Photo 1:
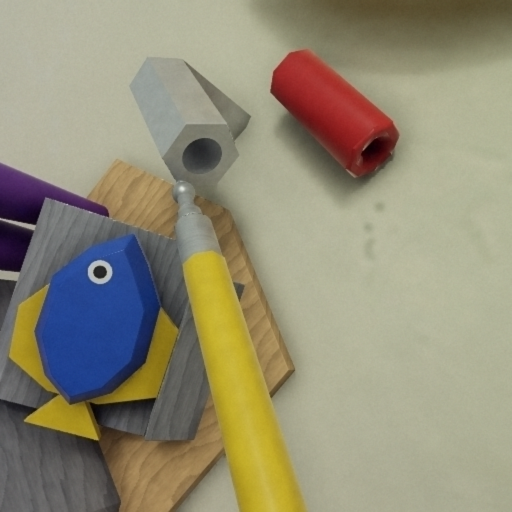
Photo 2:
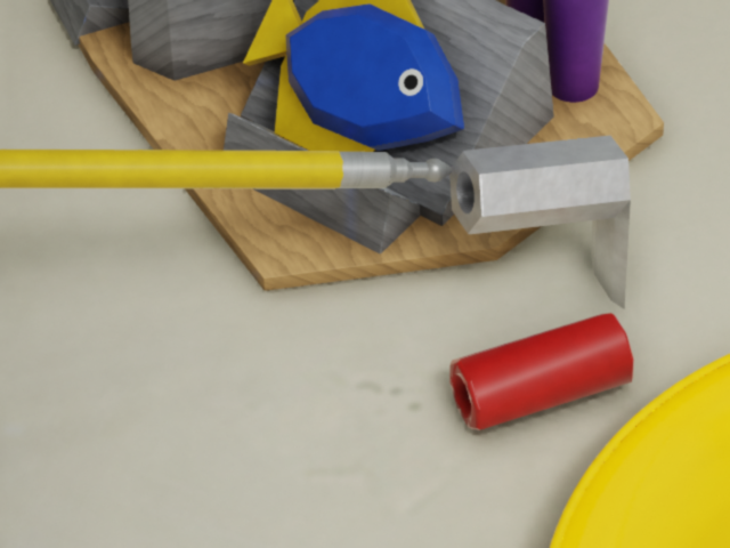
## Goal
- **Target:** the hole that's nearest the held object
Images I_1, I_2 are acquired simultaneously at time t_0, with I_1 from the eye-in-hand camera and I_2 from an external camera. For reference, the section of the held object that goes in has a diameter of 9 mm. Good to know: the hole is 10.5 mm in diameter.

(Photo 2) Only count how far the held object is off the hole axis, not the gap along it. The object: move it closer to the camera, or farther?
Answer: Closer
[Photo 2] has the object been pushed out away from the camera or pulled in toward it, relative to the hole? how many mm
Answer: pushed out away from the camera, 6.7 mm
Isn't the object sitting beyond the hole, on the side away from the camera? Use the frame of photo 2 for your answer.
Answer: Yes
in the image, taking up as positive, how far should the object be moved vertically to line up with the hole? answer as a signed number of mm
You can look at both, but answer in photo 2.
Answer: -5.9 mm
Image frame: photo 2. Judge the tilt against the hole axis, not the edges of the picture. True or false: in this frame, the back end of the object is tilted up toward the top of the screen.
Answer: True
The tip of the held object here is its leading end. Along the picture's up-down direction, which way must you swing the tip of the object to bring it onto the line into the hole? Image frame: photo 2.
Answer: Upward
